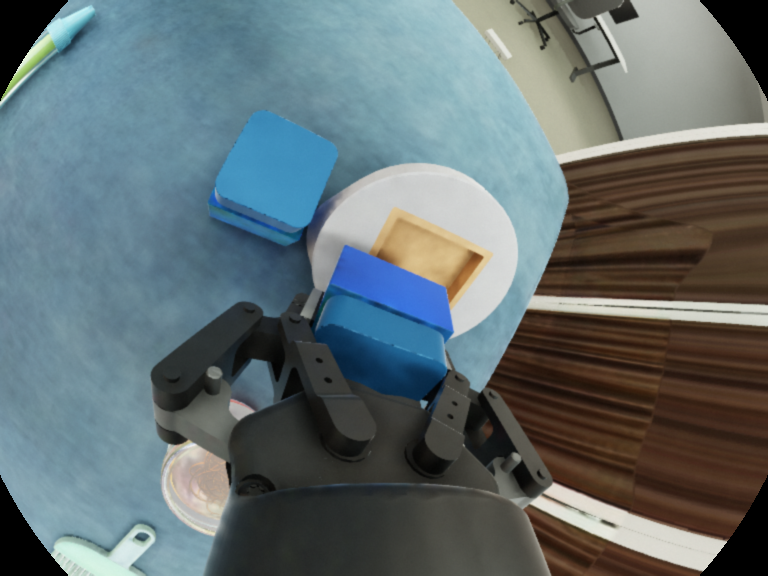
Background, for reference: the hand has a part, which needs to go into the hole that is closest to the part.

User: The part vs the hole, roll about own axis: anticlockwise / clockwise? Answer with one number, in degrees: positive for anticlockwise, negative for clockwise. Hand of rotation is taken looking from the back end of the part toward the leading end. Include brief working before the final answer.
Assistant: Across its leading end, its midline runs from (326, 287) to (421, 324)
Matched to the hole, that would run from (327, 286) to (420, 325)
So it's rolled about 1° anticlockwise
So: 1

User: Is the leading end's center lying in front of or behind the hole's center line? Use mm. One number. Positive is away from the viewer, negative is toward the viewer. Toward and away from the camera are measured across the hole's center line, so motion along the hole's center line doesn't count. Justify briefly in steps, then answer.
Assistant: Leading end at (375, 306), hole at (418, 276)
Gap along the axis ≈ 20.7 mm
Pushed straight in, it lands at (374, 285)
Its miss has a component of 3.3 px away from the viewer
Scale that way ≈ 1.24 px/mm
Offset = 3.3 / 1.24 = 2.7 mm
So: 2.7

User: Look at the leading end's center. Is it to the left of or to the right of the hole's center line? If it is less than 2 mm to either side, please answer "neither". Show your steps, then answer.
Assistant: Leading end at (375, 306), hole at (418, 276)
Gap along the axis ≈ 20.7 mm
Pushed straight in, it lands at (374, 285)
Its miss has a component of 45.1 px to the left
Scale that way ≈ 1.54 px/mm
Offset = 45.1 / 1.54 = 29.3 mm
So: Left

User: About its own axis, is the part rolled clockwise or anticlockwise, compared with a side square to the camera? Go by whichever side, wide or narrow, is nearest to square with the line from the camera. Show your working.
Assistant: Across its leading end, its midline runs from (326, 287) to (421, 324)
Square to the camera, that would run from (324, 299) to (426, 313)
So it's rolled about 17° clockwise
So: Clockwise

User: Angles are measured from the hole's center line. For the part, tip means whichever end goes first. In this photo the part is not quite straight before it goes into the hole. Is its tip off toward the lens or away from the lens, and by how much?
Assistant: Away from the lens, 4°

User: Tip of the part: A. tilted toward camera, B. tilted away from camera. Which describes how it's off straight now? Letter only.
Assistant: B

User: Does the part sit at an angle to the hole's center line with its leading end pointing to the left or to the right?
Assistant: Right

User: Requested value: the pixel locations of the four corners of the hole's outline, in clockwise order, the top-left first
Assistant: (397, 216), (484, 256), (434, 322), (354, 296)

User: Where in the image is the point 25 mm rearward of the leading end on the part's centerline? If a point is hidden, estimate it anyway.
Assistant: (371, 335)

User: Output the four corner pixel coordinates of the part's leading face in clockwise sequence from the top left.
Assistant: (344, 243), (446, 287), (399, 354), (312, 322)

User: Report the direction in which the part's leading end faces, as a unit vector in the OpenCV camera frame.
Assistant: [0.06, -0.57, 0.82]

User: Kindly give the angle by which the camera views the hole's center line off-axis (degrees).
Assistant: 37°

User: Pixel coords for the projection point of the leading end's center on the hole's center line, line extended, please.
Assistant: (423, 297)
